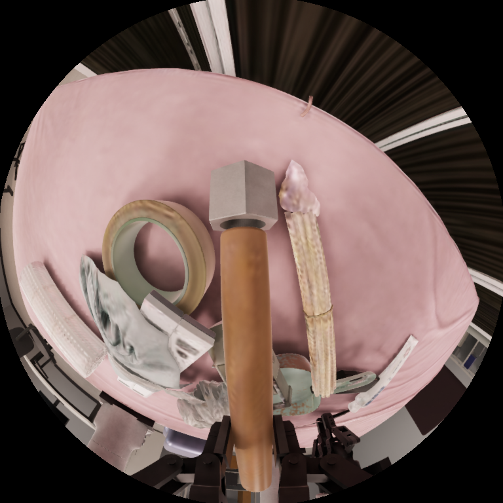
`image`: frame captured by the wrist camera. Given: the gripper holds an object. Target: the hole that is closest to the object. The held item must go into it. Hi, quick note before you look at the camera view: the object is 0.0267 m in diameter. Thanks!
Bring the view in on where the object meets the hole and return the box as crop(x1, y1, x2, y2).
crop(150, 190, 380, 420)
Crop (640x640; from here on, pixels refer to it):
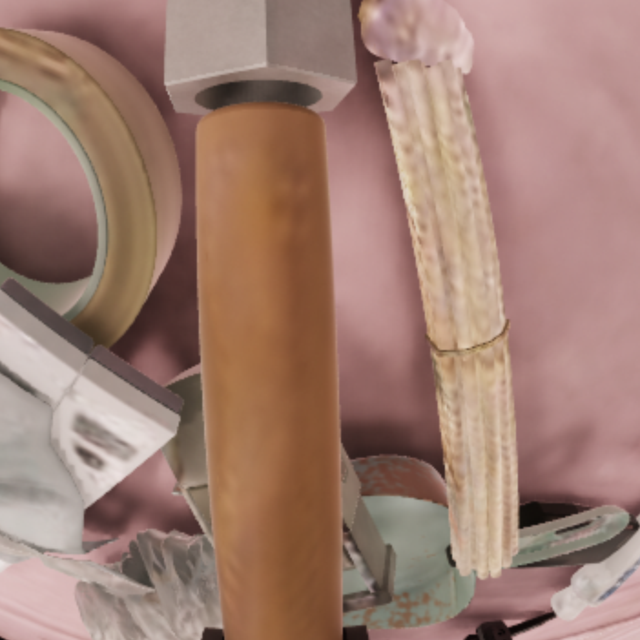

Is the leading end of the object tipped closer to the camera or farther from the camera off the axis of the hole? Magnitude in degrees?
farther, 6 degrees

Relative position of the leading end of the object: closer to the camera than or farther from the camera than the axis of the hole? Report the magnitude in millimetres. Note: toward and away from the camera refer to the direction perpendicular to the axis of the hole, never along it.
closer, 2 mm
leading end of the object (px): (260, 121)
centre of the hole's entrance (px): (258, 98)
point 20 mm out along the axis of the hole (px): (261, 192)
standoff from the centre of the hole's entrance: 5 mm
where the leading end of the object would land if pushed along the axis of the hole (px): (259, 96)
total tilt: 6 degrees
